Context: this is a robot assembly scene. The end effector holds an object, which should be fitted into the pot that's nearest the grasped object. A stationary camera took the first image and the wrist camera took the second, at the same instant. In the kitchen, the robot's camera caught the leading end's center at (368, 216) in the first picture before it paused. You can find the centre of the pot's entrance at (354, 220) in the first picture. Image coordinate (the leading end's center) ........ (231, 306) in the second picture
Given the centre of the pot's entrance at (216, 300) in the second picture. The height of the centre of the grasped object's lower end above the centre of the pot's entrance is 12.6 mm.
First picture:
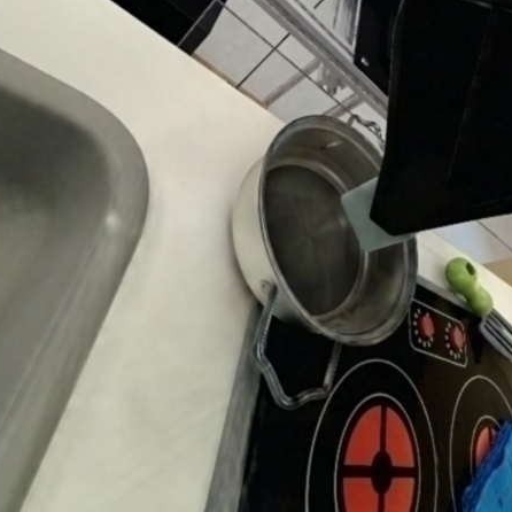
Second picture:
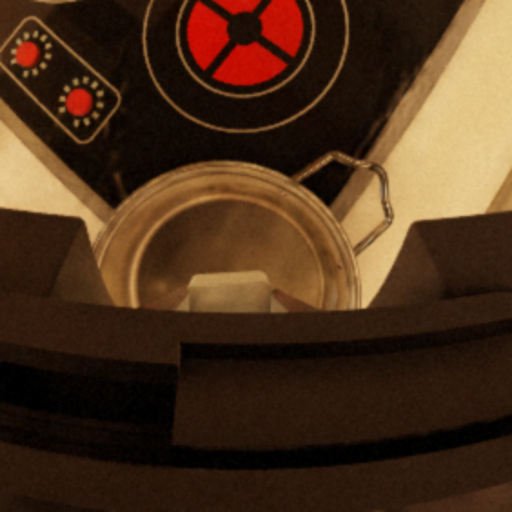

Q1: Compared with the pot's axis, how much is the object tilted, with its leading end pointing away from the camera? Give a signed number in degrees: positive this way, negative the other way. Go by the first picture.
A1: 7

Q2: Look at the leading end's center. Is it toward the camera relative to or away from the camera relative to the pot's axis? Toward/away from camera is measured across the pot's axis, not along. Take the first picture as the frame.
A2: Toward
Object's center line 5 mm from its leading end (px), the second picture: (231, 310)
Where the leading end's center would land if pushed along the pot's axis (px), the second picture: (235, 300)
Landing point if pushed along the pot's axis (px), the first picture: (345, 224)
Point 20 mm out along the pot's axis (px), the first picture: (390, 206)
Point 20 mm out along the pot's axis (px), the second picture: (207, 311)
